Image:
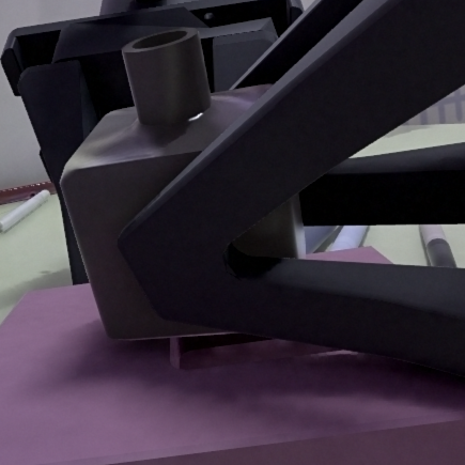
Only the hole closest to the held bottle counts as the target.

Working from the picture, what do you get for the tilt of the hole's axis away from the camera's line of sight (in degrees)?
69

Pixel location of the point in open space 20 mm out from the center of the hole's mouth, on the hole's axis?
(265, 198)

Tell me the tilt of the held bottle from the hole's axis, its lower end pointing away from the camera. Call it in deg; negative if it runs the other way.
15

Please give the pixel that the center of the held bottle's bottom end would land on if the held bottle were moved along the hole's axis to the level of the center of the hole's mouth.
(216, 317)

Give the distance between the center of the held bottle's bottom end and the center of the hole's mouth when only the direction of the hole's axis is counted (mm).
4.9

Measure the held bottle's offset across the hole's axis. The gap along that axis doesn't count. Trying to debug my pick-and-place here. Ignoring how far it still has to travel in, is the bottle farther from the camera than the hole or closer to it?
Farther

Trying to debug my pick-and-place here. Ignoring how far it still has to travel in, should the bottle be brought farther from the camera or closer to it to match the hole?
Closer

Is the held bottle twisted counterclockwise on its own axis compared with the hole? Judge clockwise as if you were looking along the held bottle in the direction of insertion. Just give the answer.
no

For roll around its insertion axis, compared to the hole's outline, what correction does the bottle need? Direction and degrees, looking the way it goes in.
Counterclockwise 14°

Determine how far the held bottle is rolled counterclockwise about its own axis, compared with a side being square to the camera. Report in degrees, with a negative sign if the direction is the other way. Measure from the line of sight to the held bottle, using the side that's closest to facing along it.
-16

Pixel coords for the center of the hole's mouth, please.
(279, 316)

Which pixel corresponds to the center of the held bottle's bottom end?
(212, 290)

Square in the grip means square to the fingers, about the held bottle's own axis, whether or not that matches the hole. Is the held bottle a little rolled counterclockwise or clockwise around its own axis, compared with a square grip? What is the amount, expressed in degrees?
1 degree counterclockwise

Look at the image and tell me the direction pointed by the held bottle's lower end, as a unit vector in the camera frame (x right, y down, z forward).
[0.23, 0.90, 0.36]

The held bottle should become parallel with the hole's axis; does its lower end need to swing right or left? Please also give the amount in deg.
5 degrees left

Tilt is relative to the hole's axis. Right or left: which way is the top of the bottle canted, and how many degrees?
Left, 5 degrees
